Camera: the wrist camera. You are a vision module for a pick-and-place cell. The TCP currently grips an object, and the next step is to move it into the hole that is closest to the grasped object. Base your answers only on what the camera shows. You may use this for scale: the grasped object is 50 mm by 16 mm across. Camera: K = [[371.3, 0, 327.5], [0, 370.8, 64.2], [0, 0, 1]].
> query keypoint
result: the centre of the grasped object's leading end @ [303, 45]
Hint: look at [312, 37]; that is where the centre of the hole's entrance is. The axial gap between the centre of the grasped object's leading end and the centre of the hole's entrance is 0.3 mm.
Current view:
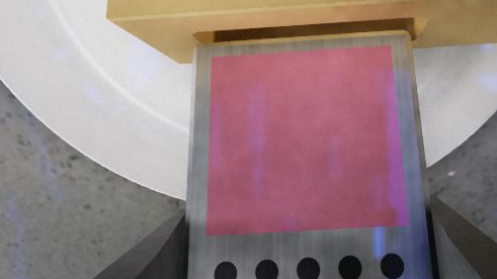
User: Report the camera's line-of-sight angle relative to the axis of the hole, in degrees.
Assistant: 71°

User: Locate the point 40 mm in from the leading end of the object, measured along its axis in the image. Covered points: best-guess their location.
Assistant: [310, 219]

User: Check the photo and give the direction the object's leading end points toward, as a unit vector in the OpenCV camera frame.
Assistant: [-0.05, -0.96, 0.26]

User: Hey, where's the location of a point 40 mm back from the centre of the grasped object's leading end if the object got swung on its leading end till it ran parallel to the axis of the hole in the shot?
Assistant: [311, 219]

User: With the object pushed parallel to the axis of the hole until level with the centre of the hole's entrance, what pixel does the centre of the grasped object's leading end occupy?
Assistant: [303, 44]

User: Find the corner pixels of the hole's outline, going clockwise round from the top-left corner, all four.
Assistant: [188, 32], [431, 16], [414, 41], [215, 55]

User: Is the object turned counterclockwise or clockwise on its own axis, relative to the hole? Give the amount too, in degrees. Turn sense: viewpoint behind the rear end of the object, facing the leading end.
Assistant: Counterclockwise, 1°

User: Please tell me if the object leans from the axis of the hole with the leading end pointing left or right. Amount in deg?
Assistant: 0°

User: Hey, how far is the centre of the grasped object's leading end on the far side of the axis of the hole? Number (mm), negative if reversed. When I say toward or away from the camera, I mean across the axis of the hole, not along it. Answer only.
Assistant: +4.7

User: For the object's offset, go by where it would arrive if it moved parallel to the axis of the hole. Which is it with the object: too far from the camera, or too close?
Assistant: Too far from the camera, 4.7 mm.
